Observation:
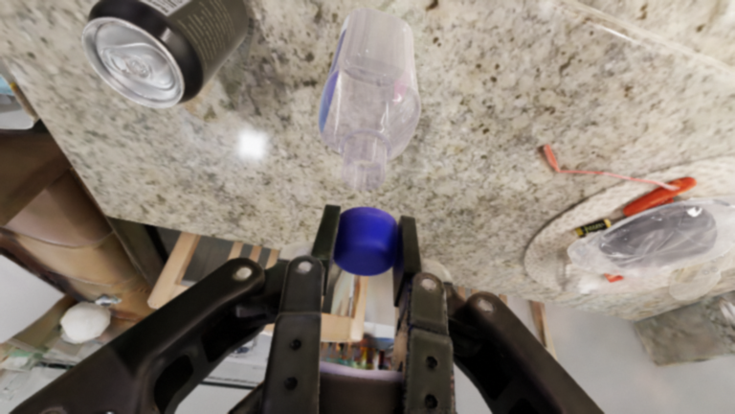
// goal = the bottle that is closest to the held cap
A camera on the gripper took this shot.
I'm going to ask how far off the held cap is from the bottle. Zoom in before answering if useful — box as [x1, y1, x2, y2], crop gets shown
[280, 140, 480, 340]
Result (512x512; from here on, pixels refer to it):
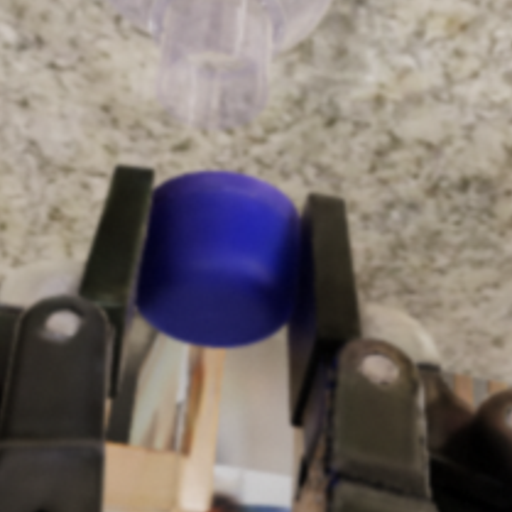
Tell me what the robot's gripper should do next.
Move the held cap 4 mm to the left and 2 mm toward the viewer. Then push it straight on.
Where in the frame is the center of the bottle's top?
[211, 90]
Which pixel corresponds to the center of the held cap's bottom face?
[220, 222]
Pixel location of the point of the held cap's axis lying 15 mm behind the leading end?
[214, 289]
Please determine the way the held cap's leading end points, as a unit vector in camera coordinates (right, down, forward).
[0.08, -0.75, 0.65]
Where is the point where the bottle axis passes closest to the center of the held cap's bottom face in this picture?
[199, 213]
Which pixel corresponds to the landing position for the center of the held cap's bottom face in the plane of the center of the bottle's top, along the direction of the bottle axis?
[230, 99]
